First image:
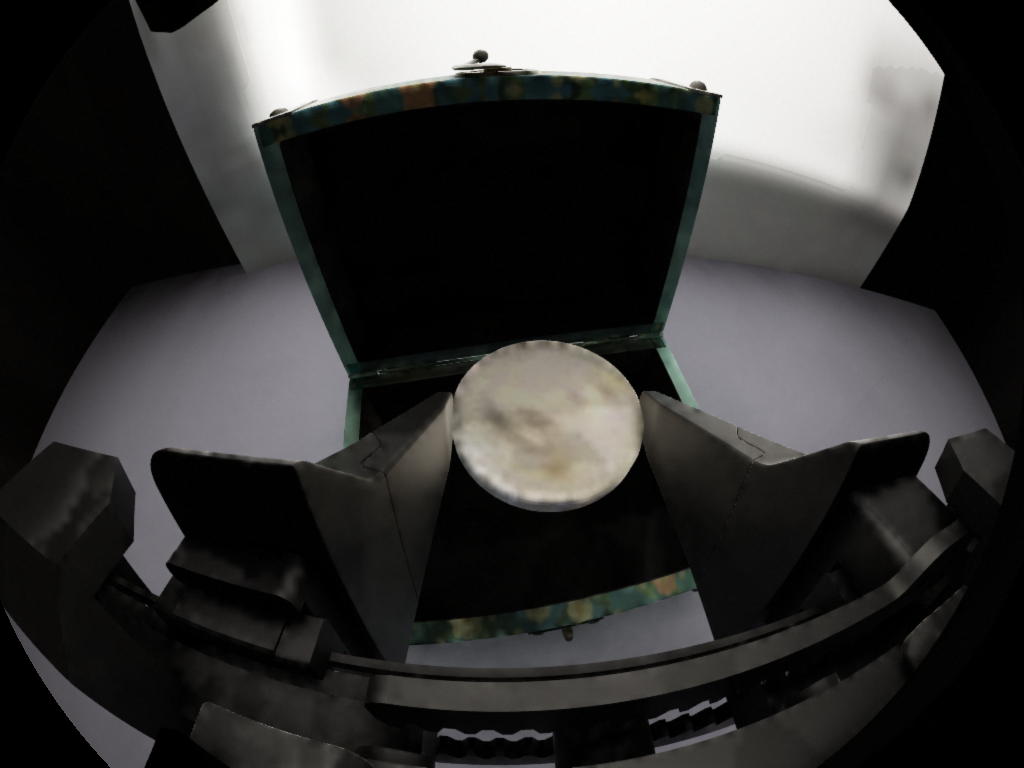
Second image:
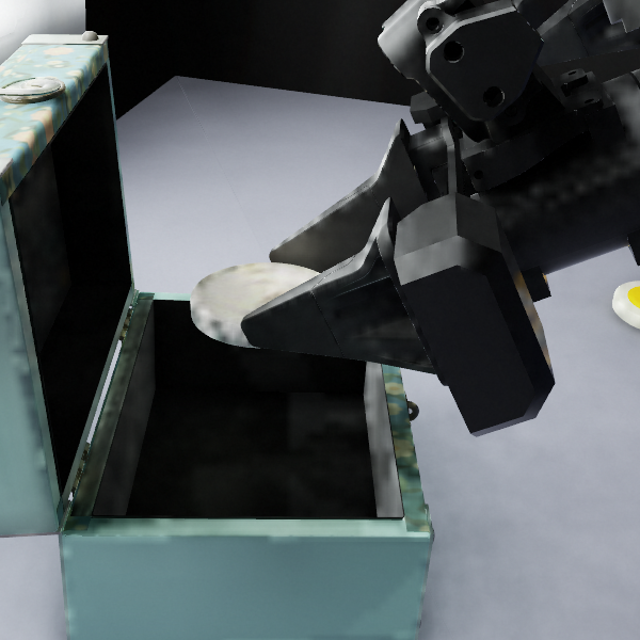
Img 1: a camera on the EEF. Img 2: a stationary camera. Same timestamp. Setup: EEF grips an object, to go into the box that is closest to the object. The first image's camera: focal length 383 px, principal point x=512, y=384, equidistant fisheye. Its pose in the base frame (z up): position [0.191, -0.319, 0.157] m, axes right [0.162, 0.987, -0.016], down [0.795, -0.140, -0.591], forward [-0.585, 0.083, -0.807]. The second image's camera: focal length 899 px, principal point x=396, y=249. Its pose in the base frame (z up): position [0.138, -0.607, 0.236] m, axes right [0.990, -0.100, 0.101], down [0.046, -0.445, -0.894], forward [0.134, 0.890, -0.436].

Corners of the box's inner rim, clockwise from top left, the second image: x=153, y=299, x=372, y=307, x=404, y=518, x=91, y=516
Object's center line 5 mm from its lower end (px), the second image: x=265, y=301
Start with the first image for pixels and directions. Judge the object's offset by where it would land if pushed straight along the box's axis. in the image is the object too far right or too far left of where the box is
too far right
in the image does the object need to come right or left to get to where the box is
left
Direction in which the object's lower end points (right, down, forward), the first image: [-0.02, 0.63, 0.78]
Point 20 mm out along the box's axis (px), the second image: x=261, y=350
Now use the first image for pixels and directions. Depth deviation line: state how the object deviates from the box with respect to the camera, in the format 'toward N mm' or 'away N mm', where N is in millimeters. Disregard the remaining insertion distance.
toward 0.7 mm
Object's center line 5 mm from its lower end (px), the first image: x=548, y=416
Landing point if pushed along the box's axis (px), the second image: x=262, y=389
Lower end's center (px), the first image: x=546, y=425
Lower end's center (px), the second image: x=265, y=313
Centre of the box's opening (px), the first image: x=536, y=469
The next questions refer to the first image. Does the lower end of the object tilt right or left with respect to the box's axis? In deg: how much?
Left, 2°
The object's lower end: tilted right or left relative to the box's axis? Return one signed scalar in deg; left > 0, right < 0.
+2
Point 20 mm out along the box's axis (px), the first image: x=538, y=446
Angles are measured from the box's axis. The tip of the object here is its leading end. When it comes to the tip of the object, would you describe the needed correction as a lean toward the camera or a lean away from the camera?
Away
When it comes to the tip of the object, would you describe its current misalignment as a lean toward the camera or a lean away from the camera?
Toward
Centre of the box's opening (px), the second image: x=259, y=391
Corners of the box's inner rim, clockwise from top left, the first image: x=363, y=388, x=655, y=348, x=739, y=549, x=361, y=623
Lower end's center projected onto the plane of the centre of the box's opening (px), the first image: x=540, y=472
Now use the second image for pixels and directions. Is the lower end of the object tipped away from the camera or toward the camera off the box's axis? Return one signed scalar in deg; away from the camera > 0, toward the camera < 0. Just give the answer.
-3
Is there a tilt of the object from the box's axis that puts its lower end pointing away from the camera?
No
